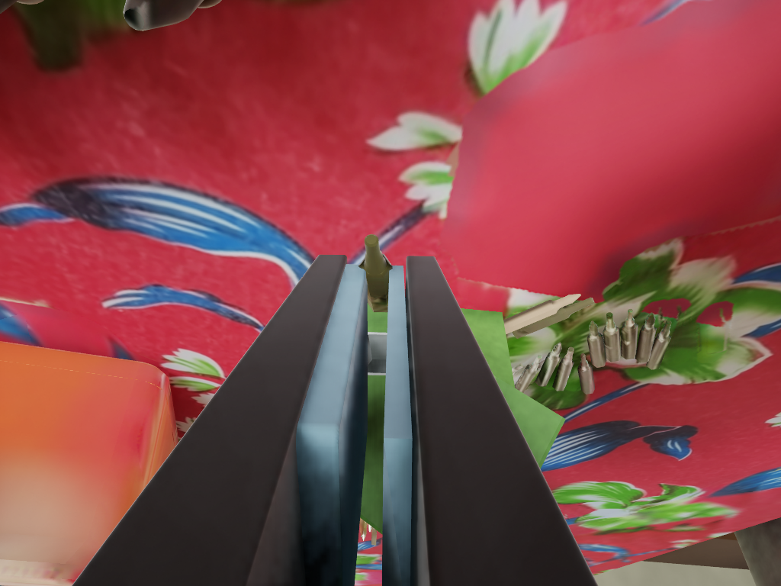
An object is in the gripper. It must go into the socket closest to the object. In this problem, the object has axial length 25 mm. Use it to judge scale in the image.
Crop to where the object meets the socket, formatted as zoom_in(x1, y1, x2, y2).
zoom_in(210, 110, 520, 420)
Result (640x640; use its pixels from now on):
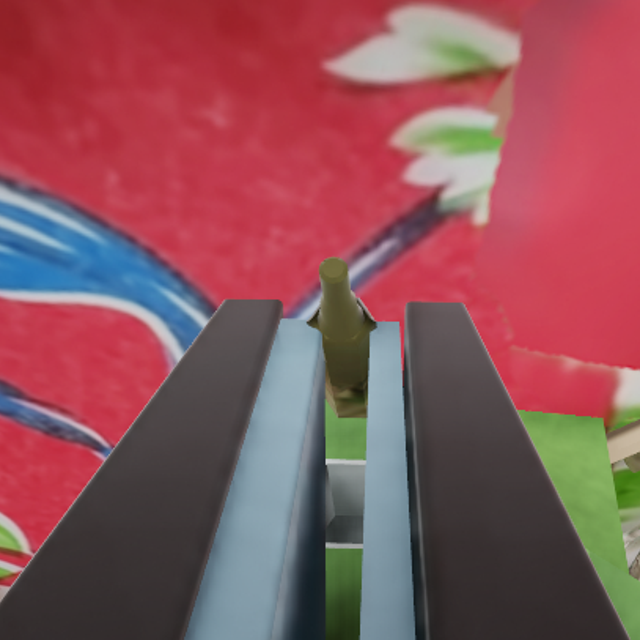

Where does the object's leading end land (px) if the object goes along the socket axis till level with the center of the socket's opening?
[359, 466]

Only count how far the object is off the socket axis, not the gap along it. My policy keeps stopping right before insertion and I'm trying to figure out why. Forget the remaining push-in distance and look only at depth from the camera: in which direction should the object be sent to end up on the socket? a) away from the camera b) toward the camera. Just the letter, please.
b

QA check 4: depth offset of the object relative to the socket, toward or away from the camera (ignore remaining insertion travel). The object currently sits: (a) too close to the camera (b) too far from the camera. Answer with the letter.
b

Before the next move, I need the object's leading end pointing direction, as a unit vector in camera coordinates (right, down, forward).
[0.03, 0.33, 0.94]

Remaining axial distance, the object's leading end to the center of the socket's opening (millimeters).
14.9 mm

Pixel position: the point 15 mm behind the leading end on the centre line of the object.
[342, 331]

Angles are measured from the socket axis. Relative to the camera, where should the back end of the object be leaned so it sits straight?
Away from the camera

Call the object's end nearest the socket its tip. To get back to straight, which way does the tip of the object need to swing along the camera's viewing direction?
Toward the camera

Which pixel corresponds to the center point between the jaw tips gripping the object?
[342, 496]

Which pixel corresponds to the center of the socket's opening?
[354, 503]

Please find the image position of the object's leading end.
[353, 398]

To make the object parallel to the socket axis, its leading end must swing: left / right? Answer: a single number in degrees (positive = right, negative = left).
-1

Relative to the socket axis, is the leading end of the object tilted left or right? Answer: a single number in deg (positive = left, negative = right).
-1
